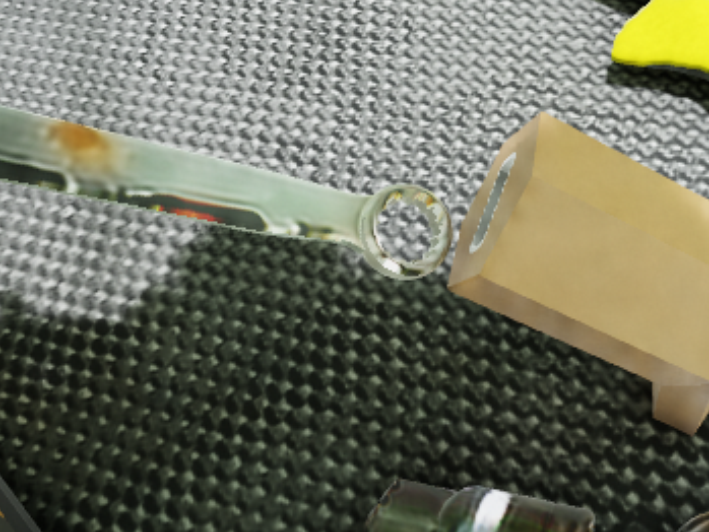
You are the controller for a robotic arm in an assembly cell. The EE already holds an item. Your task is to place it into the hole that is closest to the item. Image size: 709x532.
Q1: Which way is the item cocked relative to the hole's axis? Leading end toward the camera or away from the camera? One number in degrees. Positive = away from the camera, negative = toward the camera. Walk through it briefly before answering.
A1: If it were straight, the item would be seen about 79° from end-on
It's seen about 70° from end-on
Its tail end leans 79 - 70 = 9° toward the camera, so its leading end points away from the camera
Answer: 9

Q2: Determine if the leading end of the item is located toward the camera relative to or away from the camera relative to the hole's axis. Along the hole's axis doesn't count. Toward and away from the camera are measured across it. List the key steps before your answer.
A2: Leading end at (448, 242), hole at (492, 202)
Gap along the axis ≈ 2.8 mm
Pushed straight in, it lands at (463, 249)
Its miss has a component of 5.9 px away from the camera
Scale that way ≈ 1.31 px/mm
Offset = 5.9 / 1.31 = 4.5 mm
Answer: away

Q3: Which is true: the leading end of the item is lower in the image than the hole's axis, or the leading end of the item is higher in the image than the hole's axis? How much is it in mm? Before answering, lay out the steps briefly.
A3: Leading end at (448, 242), hole at (492, 202)
Gap along the axis ≈ 2.8 mm
Pushed straight in, it lands at (463, 249)
Its miss has a component of 55.1 px down in the image
Scale that way ≈ 5.93 px/mm
Offset = 55.1 / 5.93 = 9.3 mm
Answer: lower, 9.3 mm

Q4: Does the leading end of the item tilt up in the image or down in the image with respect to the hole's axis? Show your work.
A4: Leading end at (448, 242)
50 mm back along its center line: (129, 162)
If it were straight, that would be at (157, 107)
The difference has a component of 58.0 px down in the image
At about 6.77 px/mm, that's 58.0 / 6.77 = 8.6 mm
Its tail end leans asin(8.6 / 50) = 10° that way, so its leading end points up in the image
Answer: up
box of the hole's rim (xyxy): [471, 157, 513, 247]
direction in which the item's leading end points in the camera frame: [0.88, 0.23, 0.42]
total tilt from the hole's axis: 14 degrees
